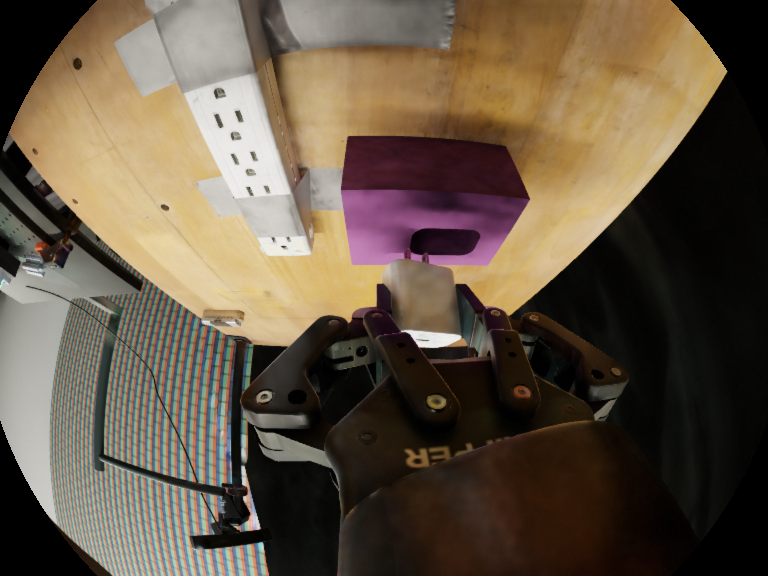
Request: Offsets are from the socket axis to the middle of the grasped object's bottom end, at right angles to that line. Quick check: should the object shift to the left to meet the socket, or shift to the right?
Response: It should shift to the right.
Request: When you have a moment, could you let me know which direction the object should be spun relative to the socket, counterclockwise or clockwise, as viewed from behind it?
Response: Counterclockwise
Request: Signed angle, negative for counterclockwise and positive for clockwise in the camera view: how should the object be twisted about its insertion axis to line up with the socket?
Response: -20°
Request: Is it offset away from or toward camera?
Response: Toward
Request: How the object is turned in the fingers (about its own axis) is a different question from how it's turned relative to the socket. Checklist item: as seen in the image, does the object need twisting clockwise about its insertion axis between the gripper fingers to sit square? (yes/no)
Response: No
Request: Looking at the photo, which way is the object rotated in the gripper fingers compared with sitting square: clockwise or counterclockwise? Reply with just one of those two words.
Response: clockwise
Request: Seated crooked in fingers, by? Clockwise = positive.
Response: +19°
